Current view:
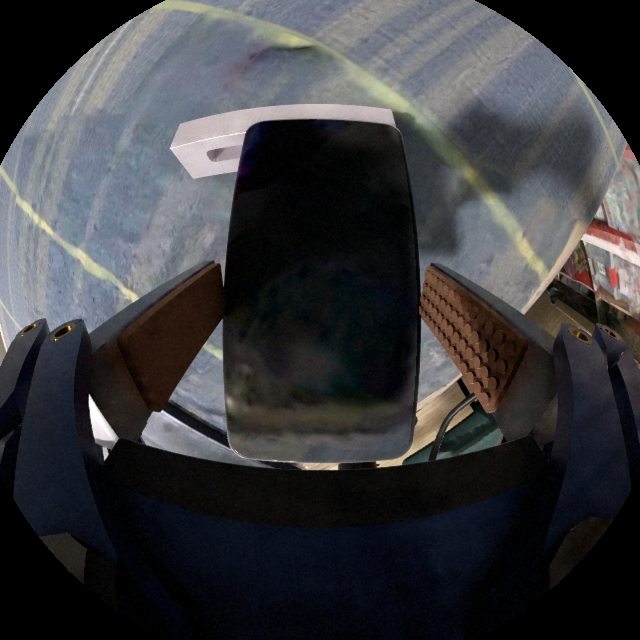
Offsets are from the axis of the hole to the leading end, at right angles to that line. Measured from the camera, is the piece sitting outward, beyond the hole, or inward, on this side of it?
Inward
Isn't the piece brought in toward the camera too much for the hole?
Yes
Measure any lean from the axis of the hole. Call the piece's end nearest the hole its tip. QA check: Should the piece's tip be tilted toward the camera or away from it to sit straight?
The tip should be tilted 2° away from the camera.
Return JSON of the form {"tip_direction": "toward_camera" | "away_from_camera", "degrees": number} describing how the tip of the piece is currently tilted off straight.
{"tip_direction": "toward_camera", "degrees": 2}
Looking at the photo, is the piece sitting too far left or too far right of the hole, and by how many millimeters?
Too far right, 28 mm
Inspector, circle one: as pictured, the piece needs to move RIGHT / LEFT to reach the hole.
Left
